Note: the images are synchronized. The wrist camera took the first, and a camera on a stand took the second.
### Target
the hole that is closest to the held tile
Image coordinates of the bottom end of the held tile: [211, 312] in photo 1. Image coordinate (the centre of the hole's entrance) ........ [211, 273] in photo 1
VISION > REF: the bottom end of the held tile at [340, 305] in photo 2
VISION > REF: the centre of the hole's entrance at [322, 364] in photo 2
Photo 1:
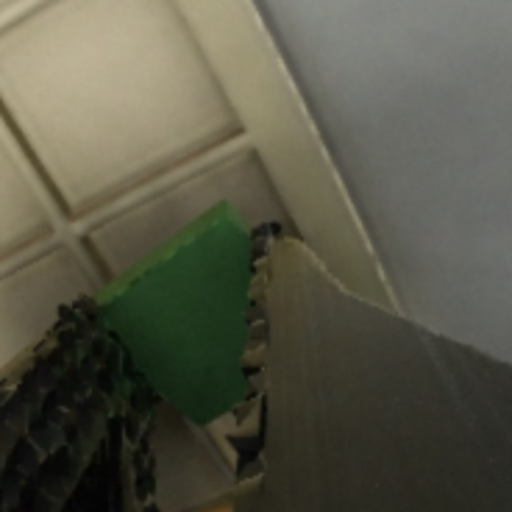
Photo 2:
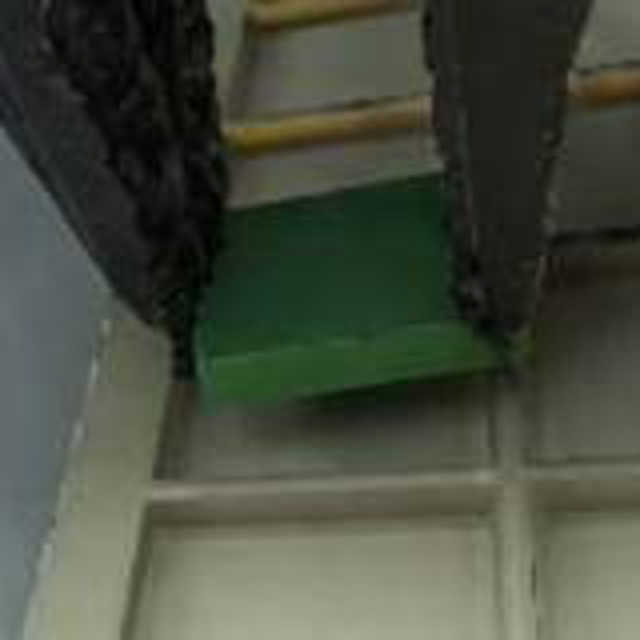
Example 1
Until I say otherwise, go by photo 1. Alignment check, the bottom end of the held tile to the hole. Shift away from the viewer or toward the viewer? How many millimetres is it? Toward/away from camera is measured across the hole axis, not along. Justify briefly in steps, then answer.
Photo 1: leading end at [211, 312], hole at [211, 273]
Photo 2: leading end at [340, 305], hole at [322, 364]
Let g be the gap along the axis, d the offset away from photo 1's camera, and s the offset to the right in photo 1
s ≈ -0.1 mm
In photo 1 it looks 5.4 mm out along the axis: 0.47 g + 0.88 d = 5.4
In photo 2 it looks 4.9 mm out along the axis: 0.78 g + 0.5 d + 0.38 s = 4.9
Solving: g = 3.6 mm, d = 4.2 mm
Final answer: 4.2 mm toward

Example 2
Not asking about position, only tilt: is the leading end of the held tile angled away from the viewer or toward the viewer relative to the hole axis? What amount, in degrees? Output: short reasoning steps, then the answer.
Leading end at [211, 312]
10 mm back along its center line: [212, 358]
If it were straight, that would be at [212, 352]
The difference has a component of 6.1 px away from the viewer
At about 6.47 px/mm, that's 6.1 / 6.47 = 0.9 mm
Its back end leans asin(0.9 / 10) = 5° that way, so its leading end points toward the viewer
Final answer: 5° toward

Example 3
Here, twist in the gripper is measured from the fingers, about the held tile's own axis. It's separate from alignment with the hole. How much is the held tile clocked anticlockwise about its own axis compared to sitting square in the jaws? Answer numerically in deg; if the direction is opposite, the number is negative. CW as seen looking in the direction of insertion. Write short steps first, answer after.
Across its leading end, its midline runs from [143, 358] to [286, 262]
Square in the fingers, that would run from [127, 340] to [300, 283]
So it's rolled about 18° anticlockwise
Final answer: 18

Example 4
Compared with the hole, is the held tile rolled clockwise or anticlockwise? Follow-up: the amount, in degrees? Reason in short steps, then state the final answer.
Across its leading end, its midline runs from [143, 358] to [286, 262]
Matched to the hole, that would run from [132, 347] to [296, 276]
So it's rolled about 12° anticlockwise
Final answer: 12° anticlockwise
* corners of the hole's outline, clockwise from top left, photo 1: [76, 237], [255, 146], [339, 308], [174, 381]
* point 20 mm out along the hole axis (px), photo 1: [212, 353]
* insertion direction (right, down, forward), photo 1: [0.01, -0.48, 0.88]
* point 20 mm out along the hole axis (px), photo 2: [280, 178]
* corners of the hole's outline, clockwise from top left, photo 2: [187, 286], [482, 257], [494, 464], [149, 481]
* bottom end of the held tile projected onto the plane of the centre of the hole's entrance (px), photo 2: [346, 336]
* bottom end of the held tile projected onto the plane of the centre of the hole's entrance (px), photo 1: [211, 300]

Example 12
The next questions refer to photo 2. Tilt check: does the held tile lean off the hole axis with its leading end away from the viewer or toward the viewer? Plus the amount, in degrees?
5° toward

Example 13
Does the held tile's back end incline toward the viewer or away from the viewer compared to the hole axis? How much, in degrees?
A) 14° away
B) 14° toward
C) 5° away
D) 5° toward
C
